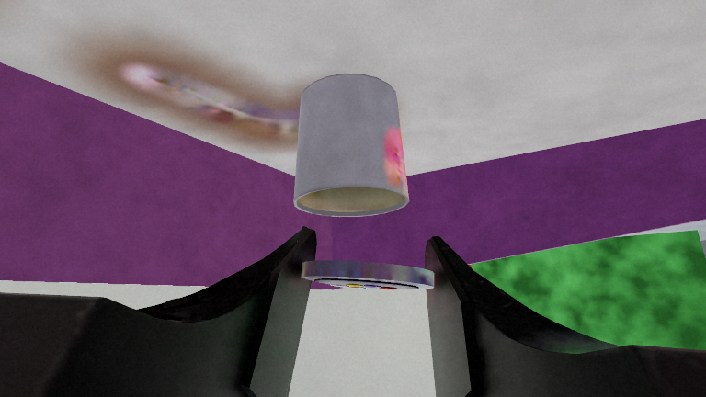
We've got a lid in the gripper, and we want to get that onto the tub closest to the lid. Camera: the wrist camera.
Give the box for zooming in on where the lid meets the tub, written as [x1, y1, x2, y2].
[270, 130, 490, 350]
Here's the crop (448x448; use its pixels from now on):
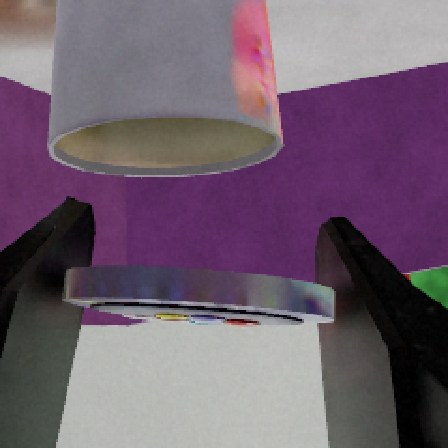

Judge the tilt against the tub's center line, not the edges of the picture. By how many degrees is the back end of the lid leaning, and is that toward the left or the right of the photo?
6°, toward the left.

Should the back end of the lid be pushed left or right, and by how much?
Right, 6°
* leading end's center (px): (197, 283)
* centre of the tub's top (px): (165, 151)
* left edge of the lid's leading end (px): (64, 274)
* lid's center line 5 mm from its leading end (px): (195, 312)
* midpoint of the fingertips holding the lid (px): (201, 204)
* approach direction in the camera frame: [-0.02, -0.96, 0.27]
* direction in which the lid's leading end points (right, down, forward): [0.07, -0.96, 0.28]
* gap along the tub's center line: 25 mm
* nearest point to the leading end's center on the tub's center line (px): (168, 284)
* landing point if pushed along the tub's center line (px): (192, 150)
